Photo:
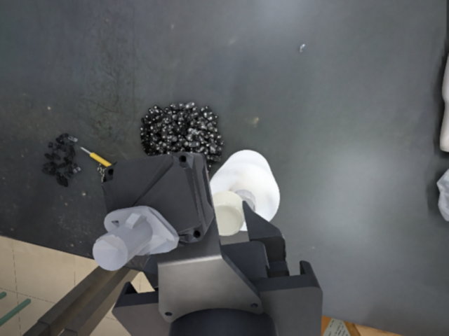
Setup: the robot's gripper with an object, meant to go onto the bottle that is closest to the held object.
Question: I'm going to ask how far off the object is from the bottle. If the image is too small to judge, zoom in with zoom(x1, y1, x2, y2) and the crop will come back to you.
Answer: zoom(160, 160, 260, 260)
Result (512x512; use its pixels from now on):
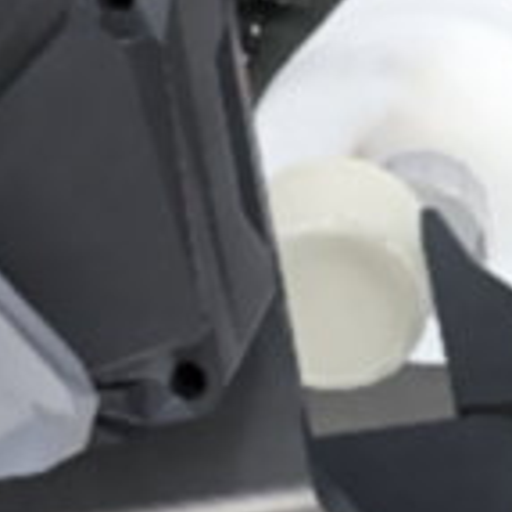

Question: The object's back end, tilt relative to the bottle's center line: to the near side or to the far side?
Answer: far side

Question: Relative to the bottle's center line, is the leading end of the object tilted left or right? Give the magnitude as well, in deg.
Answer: left, 6°

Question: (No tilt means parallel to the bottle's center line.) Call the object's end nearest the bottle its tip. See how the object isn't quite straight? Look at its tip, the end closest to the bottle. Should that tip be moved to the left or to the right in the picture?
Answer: Right

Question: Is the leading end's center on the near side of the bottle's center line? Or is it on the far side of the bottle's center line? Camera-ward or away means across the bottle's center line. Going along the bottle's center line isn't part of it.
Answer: near side
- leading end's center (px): (335, 242)
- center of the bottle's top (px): (419, 249)
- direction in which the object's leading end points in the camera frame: [0.05, -0.29, 0.95]
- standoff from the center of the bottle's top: 10.1 mm
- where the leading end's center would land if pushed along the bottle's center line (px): (341, 224)
